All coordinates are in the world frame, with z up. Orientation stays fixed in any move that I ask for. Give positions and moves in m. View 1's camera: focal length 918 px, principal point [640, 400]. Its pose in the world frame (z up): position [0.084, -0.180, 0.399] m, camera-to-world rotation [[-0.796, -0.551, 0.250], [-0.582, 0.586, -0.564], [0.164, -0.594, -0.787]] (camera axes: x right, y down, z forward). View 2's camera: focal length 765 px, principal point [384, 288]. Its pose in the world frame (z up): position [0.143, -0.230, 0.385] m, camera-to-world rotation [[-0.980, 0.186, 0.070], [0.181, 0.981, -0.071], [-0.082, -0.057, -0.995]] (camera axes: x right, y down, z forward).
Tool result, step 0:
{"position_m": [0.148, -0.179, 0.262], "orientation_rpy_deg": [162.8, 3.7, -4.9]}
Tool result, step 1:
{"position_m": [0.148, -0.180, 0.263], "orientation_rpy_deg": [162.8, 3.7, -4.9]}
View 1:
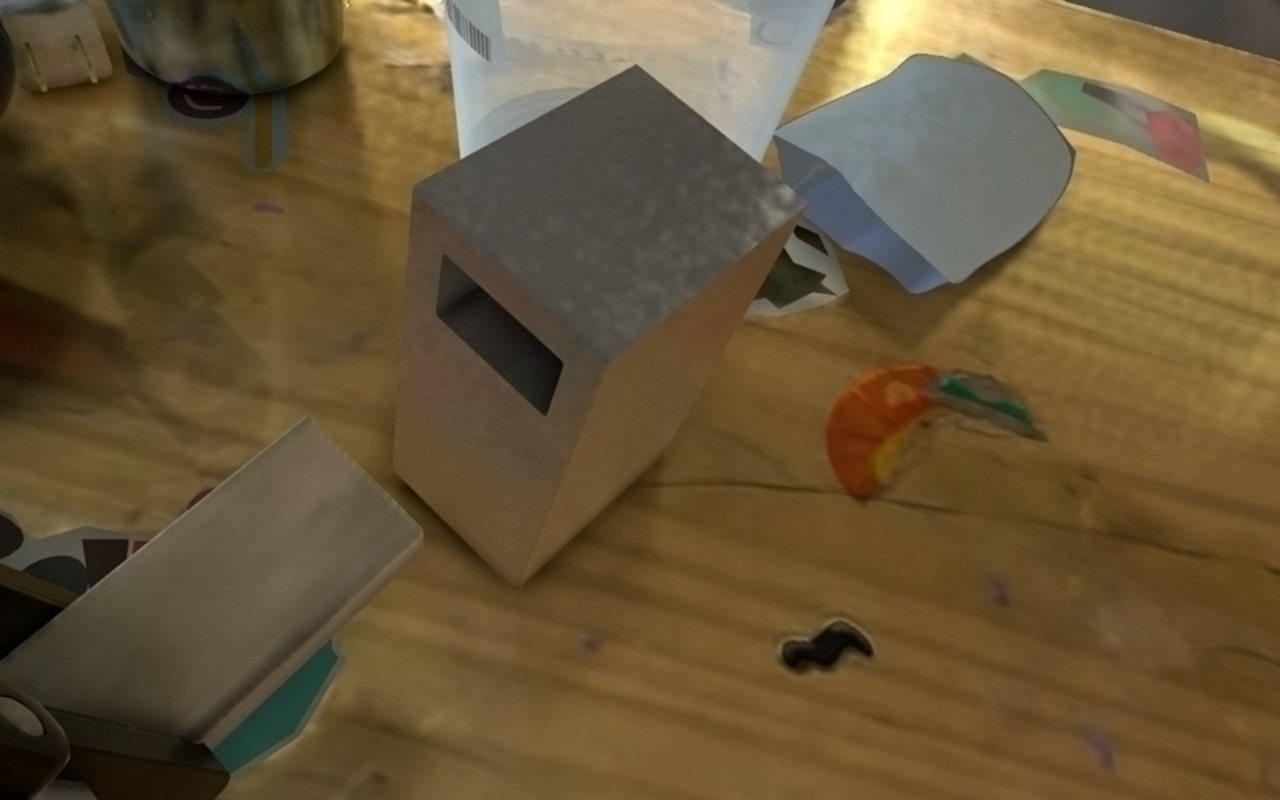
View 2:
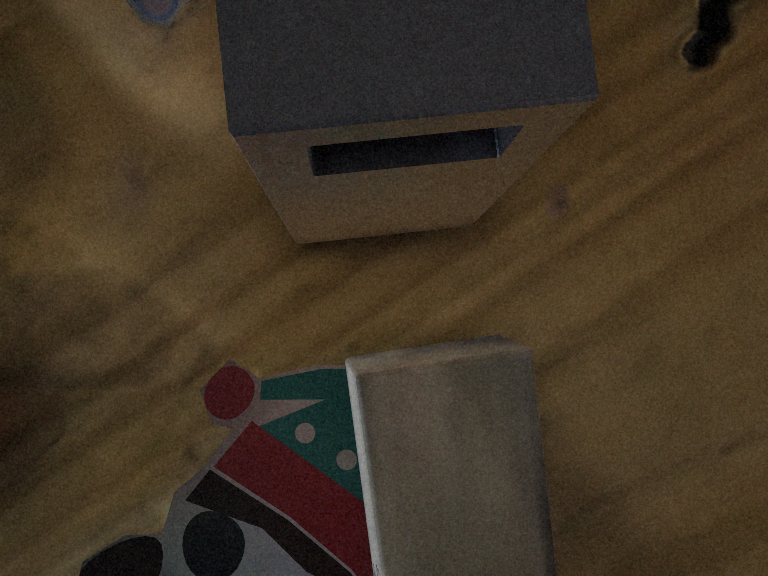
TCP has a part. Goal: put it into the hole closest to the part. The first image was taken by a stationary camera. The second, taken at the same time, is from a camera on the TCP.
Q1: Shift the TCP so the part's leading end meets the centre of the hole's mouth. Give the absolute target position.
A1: [0.146, -0.206, 0.278]
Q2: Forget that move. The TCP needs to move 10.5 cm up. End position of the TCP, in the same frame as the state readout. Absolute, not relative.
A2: [0.148, -0.180, 0.368]
